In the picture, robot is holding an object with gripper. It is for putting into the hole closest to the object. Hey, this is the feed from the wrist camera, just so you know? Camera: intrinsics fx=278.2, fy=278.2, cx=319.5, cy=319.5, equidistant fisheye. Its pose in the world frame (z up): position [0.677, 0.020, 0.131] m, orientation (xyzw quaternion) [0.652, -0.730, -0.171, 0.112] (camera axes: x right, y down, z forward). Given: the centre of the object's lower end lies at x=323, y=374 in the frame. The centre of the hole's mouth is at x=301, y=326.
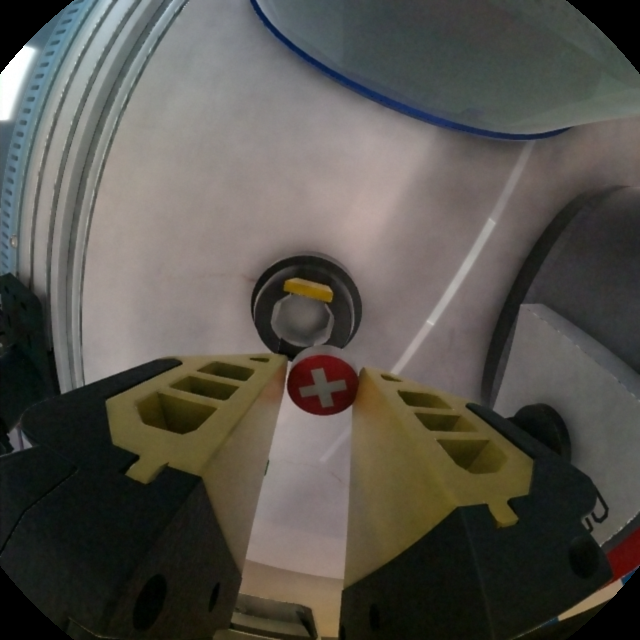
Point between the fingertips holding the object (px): x=324, y=374
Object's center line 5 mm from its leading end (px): x=323, y=383
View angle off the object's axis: 31.7°
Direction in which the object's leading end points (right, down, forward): [0.05, -0.35, 0.94]
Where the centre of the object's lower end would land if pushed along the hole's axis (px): x=327, y=332
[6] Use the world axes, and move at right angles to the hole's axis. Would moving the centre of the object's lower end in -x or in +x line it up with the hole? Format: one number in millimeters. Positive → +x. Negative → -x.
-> 4.1
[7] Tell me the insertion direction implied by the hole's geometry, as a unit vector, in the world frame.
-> [0.00, 0.00, -1.00]
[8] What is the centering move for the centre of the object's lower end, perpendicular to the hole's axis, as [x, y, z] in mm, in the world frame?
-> [4.1, 10.6, 0.0]
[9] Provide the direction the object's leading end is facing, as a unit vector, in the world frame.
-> [-0.05, 0.01, -1.00]
